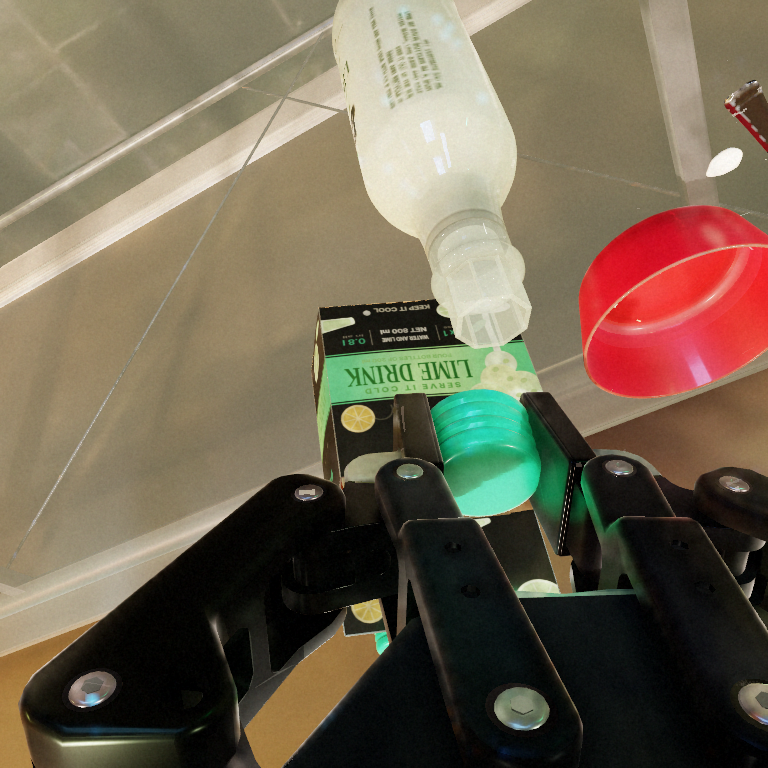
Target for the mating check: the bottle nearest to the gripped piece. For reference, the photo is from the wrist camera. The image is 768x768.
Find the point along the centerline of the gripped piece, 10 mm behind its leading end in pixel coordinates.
(480,458)

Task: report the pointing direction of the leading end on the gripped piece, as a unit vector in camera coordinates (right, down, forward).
[-0.04, -0.67, 0.75]

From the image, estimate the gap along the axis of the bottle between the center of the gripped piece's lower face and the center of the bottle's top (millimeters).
26.3

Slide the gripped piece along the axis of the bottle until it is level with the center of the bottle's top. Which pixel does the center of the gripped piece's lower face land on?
(451,344)

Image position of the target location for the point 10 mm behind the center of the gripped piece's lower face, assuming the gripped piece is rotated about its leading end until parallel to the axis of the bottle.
(484,462)

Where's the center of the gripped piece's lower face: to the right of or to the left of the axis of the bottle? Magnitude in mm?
11.7 mm left

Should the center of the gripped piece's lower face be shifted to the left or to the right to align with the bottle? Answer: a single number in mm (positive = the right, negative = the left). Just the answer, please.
11.7

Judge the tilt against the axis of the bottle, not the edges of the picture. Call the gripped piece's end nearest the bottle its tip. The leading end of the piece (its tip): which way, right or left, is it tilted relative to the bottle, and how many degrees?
Right, 3°

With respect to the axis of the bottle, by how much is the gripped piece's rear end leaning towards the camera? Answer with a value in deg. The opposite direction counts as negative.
11

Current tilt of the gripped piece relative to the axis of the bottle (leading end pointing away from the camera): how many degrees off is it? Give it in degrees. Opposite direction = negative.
11

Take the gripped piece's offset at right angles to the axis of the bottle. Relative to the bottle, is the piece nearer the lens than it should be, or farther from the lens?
Farther

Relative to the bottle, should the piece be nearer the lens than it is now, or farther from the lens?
Nearer
